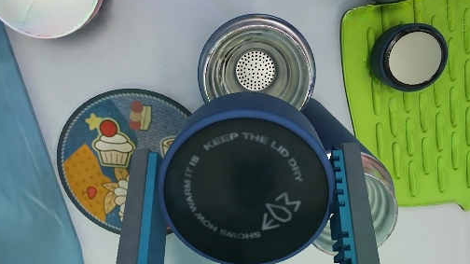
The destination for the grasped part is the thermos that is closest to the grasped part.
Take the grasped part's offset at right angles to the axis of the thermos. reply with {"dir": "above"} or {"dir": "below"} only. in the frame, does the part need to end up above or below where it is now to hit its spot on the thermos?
{"dir": "above"}
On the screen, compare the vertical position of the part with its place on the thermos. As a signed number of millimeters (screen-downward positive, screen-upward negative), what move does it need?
-32 mm
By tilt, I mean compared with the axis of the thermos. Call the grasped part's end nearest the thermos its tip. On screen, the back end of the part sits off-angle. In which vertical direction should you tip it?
Up
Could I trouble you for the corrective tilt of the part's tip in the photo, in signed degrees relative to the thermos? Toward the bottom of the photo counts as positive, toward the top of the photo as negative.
+4°
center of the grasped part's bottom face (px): (247, 164)
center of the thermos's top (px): (256, 80)
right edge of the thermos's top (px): (311, 80)
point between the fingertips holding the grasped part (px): (245, 159)
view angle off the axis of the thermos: 7°
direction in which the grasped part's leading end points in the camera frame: [0.04, -0.35, 0.94]
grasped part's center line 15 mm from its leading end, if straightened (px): (247, 178)
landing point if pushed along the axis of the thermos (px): (248, 144)
